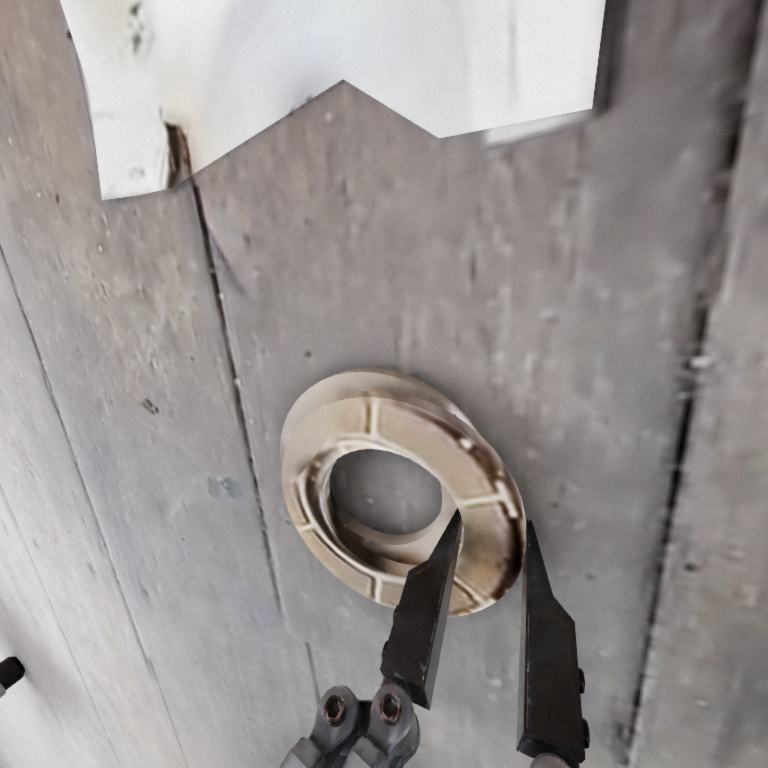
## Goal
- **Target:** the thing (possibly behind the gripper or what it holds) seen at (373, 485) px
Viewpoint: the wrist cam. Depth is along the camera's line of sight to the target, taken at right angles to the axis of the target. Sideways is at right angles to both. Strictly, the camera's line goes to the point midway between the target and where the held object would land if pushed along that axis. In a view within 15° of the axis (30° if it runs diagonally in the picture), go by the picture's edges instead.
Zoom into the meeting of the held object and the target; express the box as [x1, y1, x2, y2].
[240, 270, 670, 700]
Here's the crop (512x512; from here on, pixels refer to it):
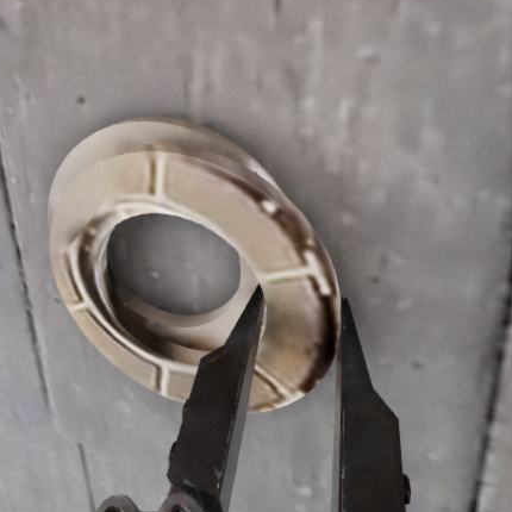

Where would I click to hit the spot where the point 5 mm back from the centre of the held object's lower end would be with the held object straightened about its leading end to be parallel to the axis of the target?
(176, 289)

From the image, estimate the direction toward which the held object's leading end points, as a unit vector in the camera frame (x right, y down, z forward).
[0.38, -0.32, 0.87]

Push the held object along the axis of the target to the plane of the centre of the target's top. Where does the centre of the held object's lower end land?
(186, 273)

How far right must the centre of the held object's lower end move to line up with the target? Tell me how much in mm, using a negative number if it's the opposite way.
-11.6

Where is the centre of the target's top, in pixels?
(159, 256)

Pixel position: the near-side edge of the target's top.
(230, 148)

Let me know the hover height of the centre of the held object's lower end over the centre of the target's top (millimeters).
4.9 mm

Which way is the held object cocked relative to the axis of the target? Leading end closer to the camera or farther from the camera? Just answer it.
closer

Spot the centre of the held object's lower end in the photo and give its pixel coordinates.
(181, 280)

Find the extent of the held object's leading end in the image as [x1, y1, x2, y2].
[60, 143, 340, 396]

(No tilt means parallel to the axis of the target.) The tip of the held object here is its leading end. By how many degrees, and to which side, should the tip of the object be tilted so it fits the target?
2° to the right

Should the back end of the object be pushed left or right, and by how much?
Left, 2°

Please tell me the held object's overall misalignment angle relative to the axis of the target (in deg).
3°
